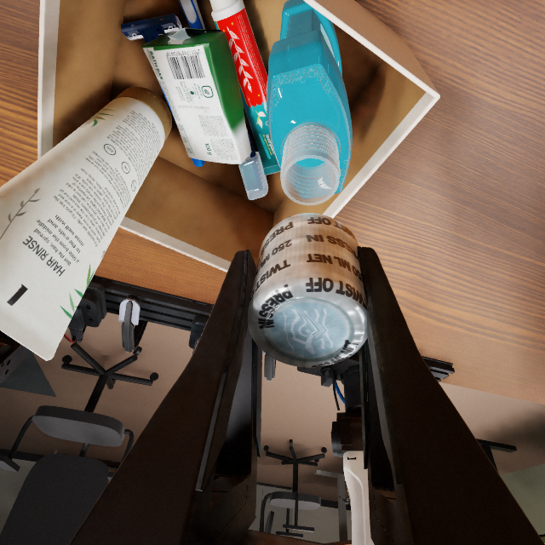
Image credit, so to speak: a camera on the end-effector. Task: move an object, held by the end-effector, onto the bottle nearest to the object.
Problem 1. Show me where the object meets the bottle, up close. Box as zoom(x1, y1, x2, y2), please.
zoom(100, 150, 410, 460)
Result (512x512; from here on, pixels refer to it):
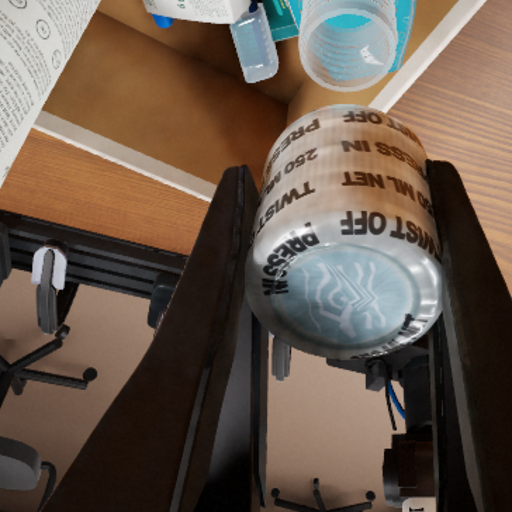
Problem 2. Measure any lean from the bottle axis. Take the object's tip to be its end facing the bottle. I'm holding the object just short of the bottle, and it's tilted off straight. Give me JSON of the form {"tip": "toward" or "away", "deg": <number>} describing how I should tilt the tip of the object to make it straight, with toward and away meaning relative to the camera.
{"tip": "toward", "deg": 11}
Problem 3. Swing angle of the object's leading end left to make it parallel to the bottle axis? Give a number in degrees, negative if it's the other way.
0
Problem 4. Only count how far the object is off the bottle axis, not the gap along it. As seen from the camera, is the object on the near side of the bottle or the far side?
far
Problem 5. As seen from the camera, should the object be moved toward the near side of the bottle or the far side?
near
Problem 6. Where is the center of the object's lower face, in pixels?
[345, 169]
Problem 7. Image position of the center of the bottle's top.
[347, 52]
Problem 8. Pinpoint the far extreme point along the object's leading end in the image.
[344, 229]
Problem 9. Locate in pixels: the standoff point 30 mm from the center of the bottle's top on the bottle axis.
[346, 132]
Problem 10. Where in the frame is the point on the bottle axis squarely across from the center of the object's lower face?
[345, 158]
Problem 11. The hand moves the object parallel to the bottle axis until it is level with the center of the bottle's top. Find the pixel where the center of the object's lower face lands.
[347, 63]
